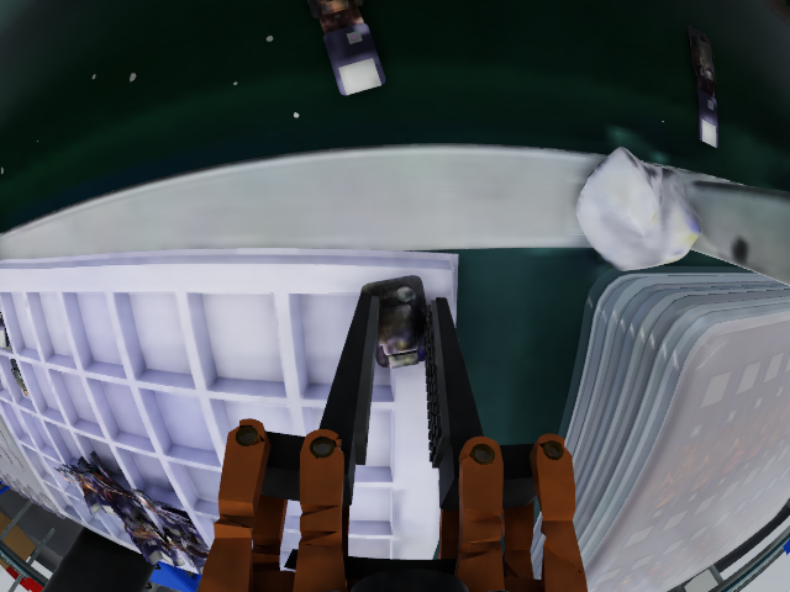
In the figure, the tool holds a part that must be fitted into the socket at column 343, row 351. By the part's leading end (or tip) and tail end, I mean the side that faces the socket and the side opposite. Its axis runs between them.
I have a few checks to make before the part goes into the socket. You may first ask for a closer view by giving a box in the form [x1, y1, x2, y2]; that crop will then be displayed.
[230, 160, 570, 500]
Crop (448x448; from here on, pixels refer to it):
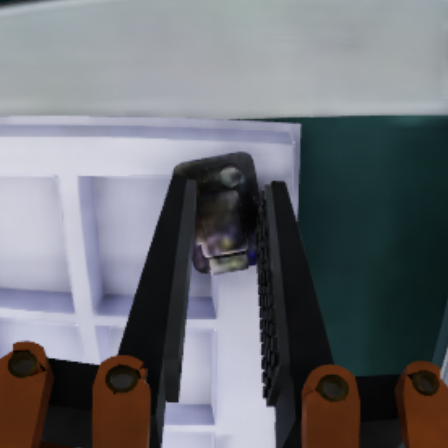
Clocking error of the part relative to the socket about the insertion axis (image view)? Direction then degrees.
CCW 12 deg
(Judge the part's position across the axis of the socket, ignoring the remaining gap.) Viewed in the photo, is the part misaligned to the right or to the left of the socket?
Right
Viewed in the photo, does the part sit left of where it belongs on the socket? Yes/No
No
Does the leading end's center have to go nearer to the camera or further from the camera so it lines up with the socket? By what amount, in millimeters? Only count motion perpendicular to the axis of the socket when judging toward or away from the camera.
Further, 18.4 mm
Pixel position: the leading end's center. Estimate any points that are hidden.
(222,214)
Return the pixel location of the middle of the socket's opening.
(150,252)
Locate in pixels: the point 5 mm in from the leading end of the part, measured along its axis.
(222,220)
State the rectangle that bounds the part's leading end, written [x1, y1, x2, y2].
[170, 148, 270, 273]
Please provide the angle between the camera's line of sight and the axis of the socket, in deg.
28°
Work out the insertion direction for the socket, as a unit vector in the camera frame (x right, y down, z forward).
[-0.01, -0.30, 0.95]
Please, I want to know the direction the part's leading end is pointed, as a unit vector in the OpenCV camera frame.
[0.00, -0.28, 0.96]
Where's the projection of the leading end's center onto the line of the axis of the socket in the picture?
(149,255)
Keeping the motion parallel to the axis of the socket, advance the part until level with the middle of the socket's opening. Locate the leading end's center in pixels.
(222,212)
